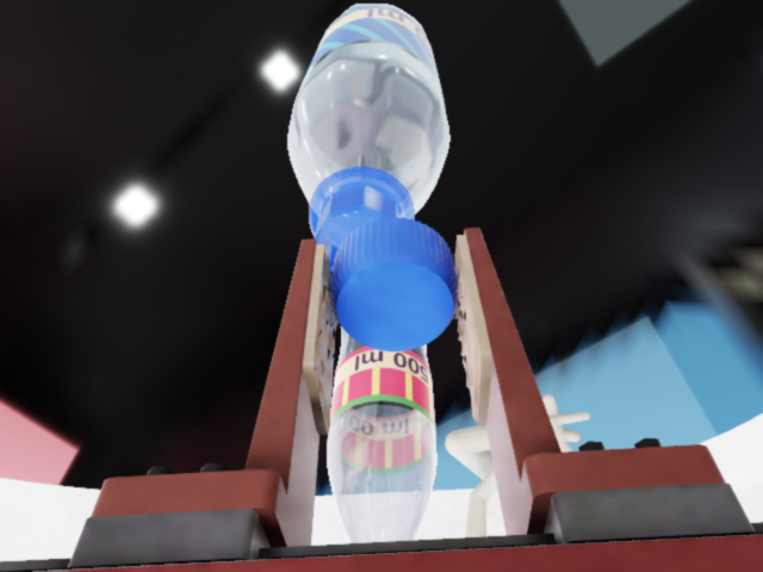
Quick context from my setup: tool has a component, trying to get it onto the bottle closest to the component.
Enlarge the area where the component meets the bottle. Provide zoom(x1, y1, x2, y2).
zoom(250, 170, 490, 410)
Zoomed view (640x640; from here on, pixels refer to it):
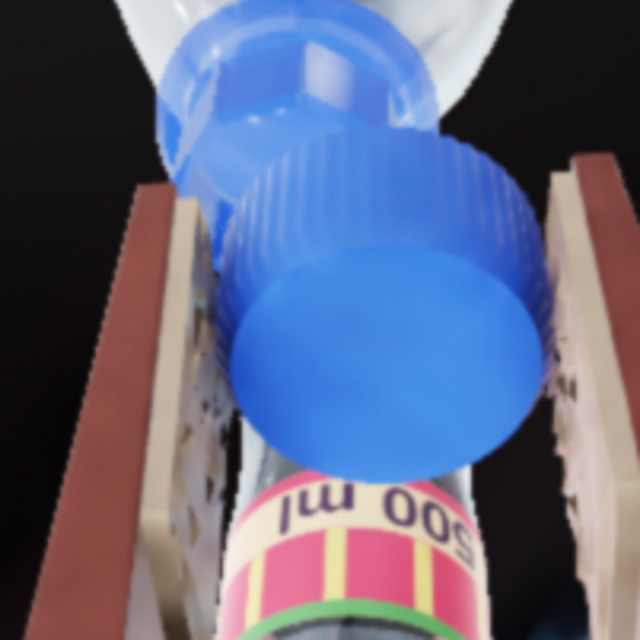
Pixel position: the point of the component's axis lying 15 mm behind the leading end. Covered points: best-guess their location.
(386, 364)
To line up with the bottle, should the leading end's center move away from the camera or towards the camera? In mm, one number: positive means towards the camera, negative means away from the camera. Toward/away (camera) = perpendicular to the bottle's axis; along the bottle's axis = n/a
-3
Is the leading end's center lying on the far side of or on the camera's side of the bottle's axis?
camera's side
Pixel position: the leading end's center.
(382, 263)
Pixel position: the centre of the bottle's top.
(290, 200)
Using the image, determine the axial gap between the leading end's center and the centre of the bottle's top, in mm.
15 mm
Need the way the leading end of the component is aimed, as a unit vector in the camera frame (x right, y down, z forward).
[-0.01, -0.61, 0.79]
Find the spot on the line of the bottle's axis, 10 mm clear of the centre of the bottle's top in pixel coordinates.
(286, 251)
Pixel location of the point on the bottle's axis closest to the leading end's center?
(283, 282)
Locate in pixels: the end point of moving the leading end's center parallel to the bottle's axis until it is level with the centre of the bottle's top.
(381, 182)
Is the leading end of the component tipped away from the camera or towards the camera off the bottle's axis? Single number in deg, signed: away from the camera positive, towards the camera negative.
-3
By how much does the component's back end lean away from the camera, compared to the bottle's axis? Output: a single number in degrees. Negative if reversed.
3
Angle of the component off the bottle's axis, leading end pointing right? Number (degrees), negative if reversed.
-1
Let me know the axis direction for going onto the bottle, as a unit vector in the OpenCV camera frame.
[0.01, -0.56, 0.83]
